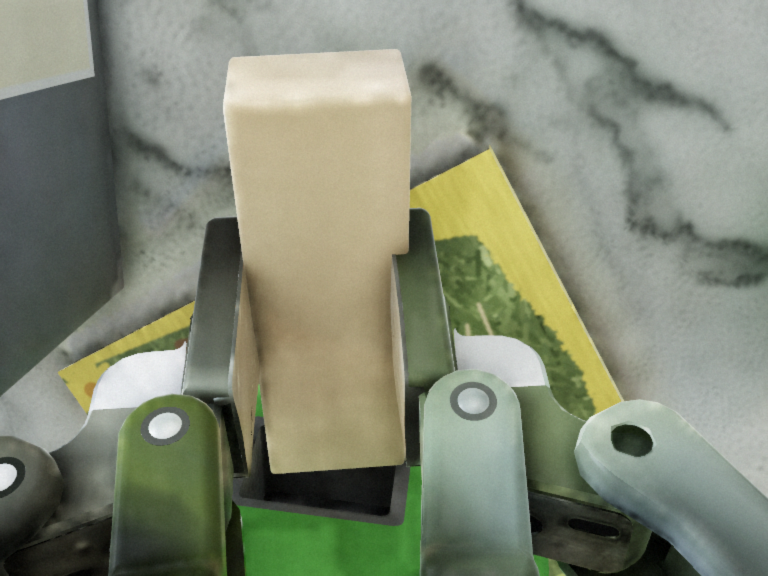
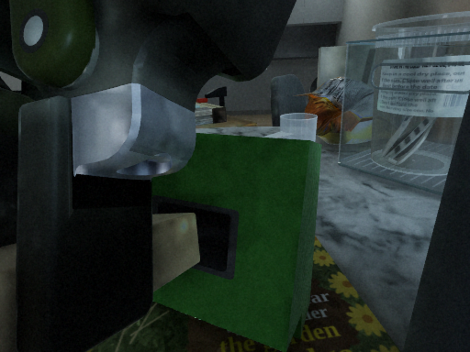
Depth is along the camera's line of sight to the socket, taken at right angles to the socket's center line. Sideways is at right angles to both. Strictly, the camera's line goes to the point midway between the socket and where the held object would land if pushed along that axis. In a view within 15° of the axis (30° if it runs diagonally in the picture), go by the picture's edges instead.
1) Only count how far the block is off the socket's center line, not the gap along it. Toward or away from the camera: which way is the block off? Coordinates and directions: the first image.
Toward the camera

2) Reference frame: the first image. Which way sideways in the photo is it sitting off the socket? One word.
right

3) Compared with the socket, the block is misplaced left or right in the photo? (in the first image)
Right

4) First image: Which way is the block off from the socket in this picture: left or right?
right

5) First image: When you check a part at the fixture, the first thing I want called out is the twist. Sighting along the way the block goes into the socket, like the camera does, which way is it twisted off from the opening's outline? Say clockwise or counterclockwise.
counterclockwise

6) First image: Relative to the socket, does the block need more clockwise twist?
Yes.

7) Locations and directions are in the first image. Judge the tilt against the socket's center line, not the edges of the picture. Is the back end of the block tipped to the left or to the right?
left

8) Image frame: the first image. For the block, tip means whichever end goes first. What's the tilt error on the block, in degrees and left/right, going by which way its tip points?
4° right

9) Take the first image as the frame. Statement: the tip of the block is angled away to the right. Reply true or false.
true
